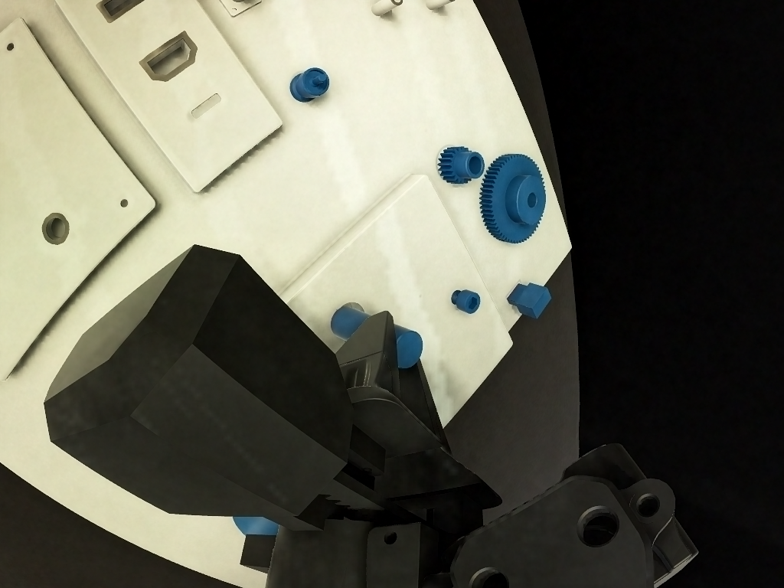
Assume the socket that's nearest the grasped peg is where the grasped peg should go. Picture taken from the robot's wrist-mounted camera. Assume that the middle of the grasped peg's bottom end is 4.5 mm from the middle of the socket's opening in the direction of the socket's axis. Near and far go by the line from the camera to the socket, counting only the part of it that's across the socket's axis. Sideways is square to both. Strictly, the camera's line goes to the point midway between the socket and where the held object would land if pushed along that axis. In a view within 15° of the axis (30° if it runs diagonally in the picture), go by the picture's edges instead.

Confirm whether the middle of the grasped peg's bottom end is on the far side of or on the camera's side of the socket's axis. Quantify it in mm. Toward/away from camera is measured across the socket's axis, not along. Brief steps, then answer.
Leading end at (344, 322), socket at (350, 318)
Gap along the axis ≈ 4.5 mm
Pushed straight in, it lands at (340, 319)
Its miss has a component of 8.1 px towards the camera
Scale that way ≈ 1.66 px/mm
Offset = 8.1 / 1.66 = 4.9 mm
So: 4.9 mm to the camera's side
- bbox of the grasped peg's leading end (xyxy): [330, 306, 357, 337]
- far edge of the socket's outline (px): (361, 325)
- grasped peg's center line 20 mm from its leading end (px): (367, 332)
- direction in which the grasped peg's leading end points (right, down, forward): [-0.62, -0.18, 0.77]
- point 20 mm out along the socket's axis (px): (370, 330)
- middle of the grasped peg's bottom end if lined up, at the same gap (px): (354, 320)
